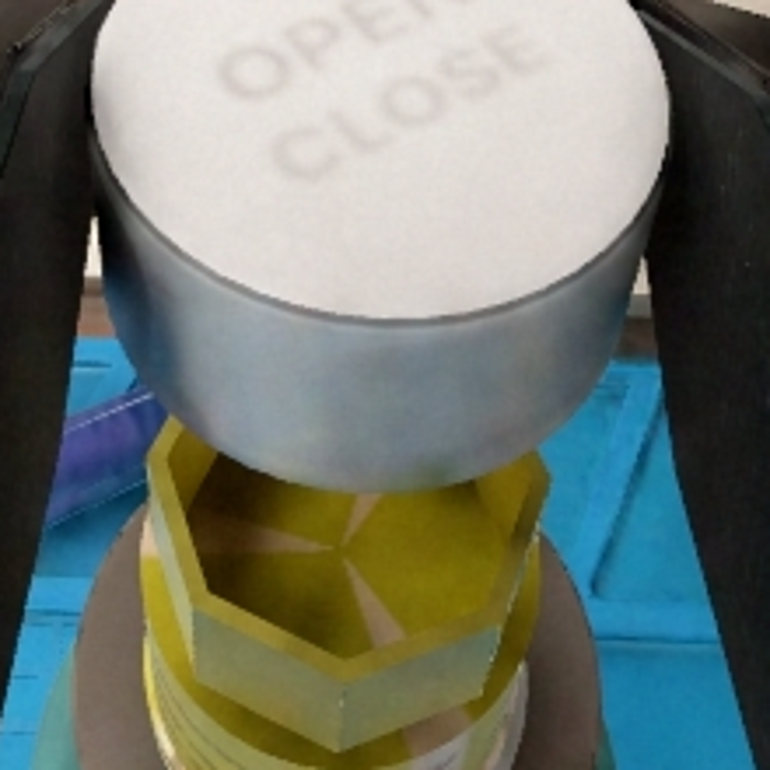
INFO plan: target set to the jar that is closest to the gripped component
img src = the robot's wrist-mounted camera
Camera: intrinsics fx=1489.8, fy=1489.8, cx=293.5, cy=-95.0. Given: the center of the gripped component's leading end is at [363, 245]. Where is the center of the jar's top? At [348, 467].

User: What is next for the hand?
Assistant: Tilt the gripped component's tail end 2° nearer to the camera, pivoting on its leading end. Move the gripped component 4 mm nearer to the camera. Then guide it straight on.
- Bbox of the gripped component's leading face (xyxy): [101, 54, 626, 493]
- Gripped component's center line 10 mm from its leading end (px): [372, 147]
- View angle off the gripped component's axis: 36°
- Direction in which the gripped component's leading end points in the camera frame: [-0.02, 0.75, 0.66]
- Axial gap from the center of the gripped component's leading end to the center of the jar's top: 24 mm
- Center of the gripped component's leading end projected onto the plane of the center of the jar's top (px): [347, 421]
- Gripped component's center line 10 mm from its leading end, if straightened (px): [371, 152]
